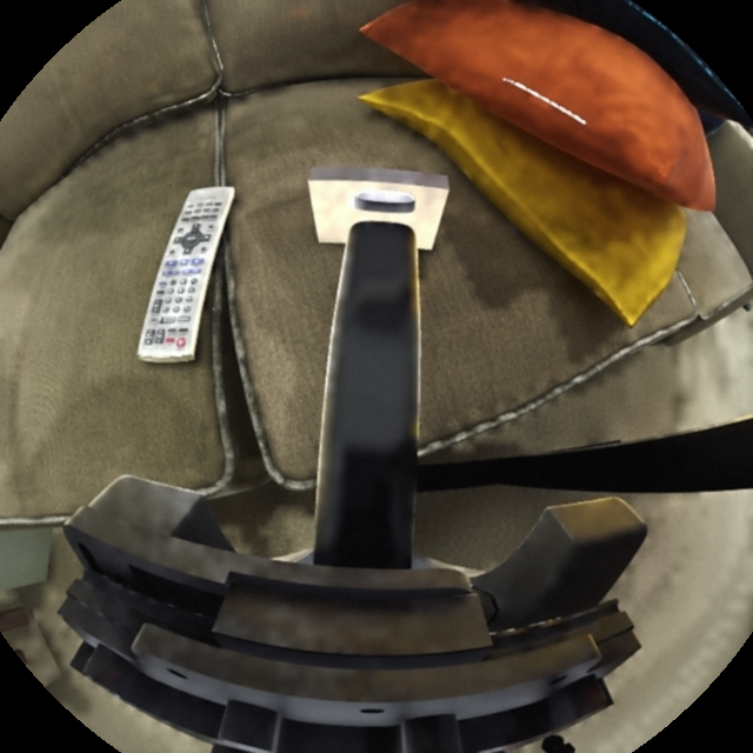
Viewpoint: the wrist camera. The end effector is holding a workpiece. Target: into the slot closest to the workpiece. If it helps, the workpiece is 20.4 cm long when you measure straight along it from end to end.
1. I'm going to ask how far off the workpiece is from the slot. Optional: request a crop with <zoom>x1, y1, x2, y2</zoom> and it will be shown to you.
<zoom>190, 140, 580, 530</zoom>
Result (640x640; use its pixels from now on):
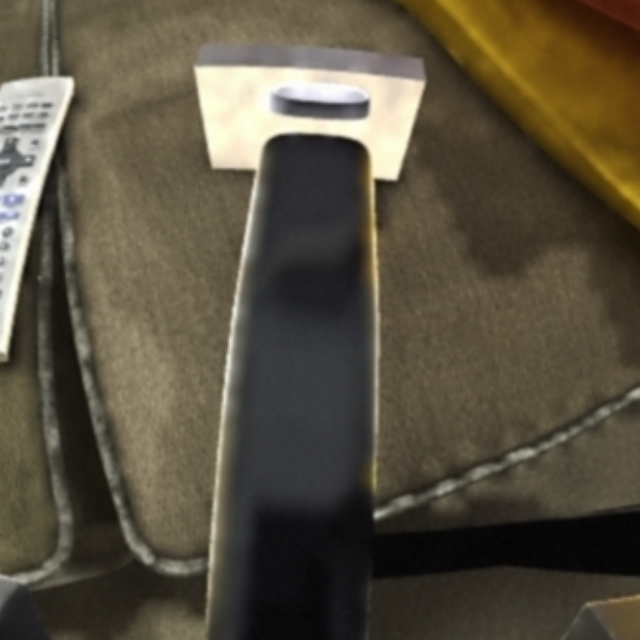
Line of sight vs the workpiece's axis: 49°
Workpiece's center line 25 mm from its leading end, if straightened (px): [313, 195]
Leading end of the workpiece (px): [316, 145]
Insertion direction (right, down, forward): [0.06, -0.96, 0.27]

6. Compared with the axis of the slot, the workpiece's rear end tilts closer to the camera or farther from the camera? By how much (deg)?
1° farther

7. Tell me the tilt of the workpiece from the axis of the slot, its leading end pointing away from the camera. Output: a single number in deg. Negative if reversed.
-1
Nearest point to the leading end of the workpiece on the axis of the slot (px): [316, 157]
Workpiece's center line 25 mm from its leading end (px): [313, 196]

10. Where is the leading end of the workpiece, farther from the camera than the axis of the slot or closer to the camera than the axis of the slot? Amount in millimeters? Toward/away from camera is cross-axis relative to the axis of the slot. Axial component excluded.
7.4 mm closer

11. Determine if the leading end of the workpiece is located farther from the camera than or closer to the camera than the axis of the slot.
Closer
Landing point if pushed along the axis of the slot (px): [320, 89]
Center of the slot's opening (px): [320, 102]
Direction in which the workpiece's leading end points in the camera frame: [0.06, -0.97, 0.25]
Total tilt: 1°
